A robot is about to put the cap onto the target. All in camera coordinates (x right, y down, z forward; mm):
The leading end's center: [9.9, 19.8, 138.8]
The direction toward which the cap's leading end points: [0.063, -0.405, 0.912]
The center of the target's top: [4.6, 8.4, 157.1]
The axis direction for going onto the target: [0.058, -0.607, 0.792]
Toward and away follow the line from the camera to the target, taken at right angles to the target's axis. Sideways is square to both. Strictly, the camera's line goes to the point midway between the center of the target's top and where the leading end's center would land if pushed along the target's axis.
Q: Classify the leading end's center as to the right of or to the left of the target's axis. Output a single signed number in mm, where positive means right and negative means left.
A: +6.5
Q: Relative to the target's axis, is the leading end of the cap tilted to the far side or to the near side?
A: far side
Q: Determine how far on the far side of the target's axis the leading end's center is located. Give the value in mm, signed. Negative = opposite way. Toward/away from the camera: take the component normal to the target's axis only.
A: -2.0
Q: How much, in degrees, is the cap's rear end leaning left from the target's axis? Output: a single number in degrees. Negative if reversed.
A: 0
